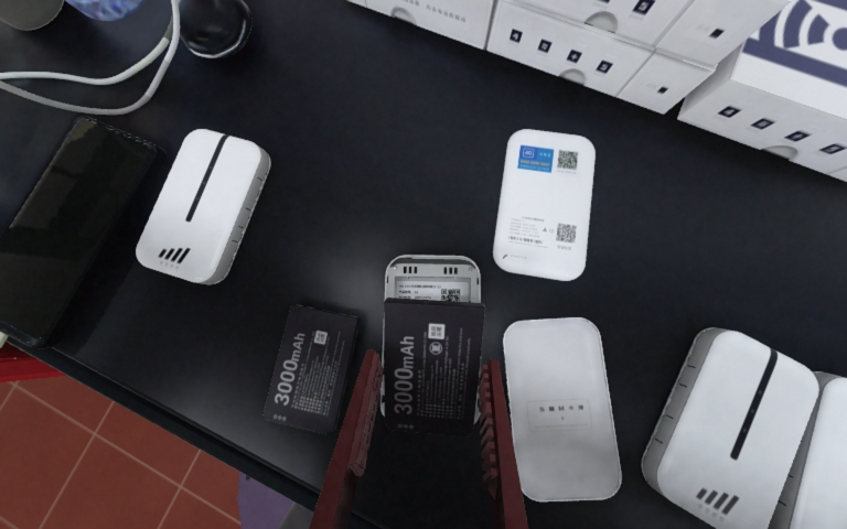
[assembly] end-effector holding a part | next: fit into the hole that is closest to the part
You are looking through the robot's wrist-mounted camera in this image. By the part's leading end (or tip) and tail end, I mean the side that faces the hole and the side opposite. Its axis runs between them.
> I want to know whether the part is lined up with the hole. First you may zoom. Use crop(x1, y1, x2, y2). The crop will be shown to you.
crop(250, 170, 540, 460)
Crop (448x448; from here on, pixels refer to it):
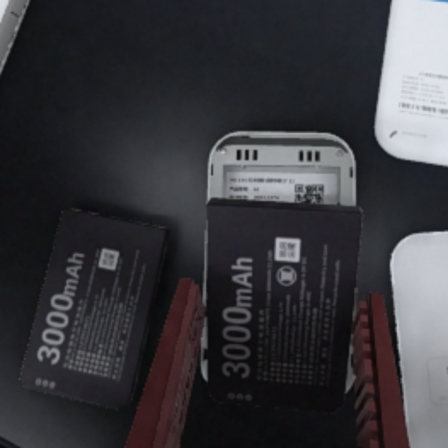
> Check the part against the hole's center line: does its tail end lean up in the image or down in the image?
down
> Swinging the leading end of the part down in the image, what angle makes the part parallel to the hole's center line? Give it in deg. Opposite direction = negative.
22
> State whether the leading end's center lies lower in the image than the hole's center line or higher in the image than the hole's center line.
lower
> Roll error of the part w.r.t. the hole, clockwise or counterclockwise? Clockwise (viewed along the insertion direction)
clockwise
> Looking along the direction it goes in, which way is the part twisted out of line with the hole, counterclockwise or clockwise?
It's twisted 2° clockwise out of line.
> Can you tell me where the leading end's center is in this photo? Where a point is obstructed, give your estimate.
(279, 303)
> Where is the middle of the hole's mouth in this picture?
(279, 259)
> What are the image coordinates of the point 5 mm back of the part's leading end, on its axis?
(278, 312)
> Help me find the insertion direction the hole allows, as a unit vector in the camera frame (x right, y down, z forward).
[0.04, 0.14, 0.99]
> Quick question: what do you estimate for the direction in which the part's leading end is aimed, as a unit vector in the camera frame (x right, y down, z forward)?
[0.07, -0.24, 0.97]
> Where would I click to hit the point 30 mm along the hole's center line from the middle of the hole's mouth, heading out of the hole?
(278, 272)
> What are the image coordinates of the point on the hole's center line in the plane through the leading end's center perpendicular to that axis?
(278, 269)
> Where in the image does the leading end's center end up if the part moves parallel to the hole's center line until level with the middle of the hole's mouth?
(280, 288)
